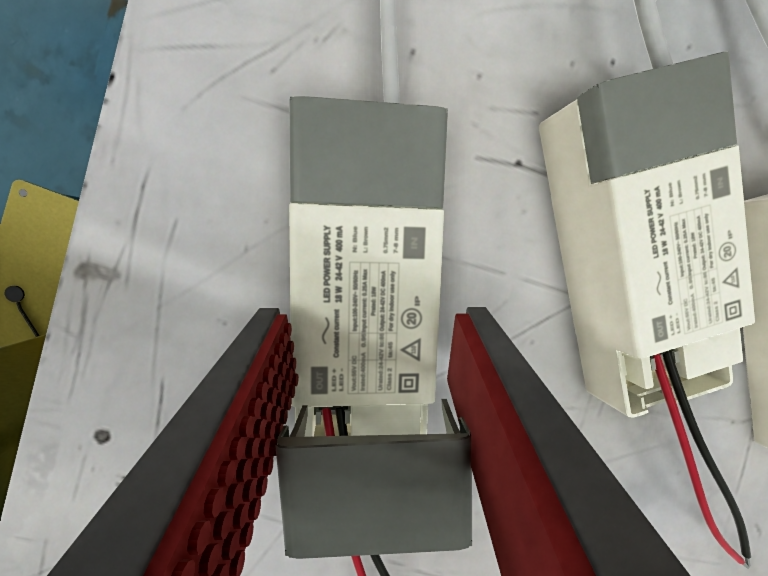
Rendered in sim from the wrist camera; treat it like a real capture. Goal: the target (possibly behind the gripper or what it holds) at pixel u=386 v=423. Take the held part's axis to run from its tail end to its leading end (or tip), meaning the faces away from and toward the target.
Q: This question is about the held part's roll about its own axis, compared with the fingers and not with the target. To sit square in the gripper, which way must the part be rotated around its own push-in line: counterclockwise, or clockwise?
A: It must be rotated clockwise, by 2.4 degrees.

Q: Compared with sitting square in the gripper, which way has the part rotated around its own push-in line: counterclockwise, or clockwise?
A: It has rotated counterclockwise, by 2.4 degrees.

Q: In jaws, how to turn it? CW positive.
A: +2.4°

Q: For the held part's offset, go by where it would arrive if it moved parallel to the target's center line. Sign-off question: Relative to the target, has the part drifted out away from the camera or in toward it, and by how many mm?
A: In toward the camera, 1.2 mm

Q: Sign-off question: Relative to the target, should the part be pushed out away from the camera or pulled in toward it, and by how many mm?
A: Out away from the camera, 1.2 mm

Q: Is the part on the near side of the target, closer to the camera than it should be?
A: Yes

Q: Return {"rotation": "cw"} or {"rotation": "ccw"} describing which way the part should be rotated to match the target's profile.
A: {"rotation": "cw"}

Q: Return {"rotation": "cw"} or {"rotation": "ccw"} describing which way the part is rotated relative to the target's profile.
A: {"rotation": "ccw"}

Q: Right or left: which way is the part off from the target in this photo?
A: It's off to the left.

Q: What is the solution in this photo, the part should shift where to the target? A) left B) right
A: B

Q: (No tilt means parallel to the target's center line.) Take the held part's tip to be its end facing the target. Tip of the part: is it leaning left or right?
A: Right.

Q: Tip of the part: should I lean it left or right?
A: Left.

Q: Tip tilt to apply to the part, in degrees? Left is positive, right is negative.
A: +5.1°
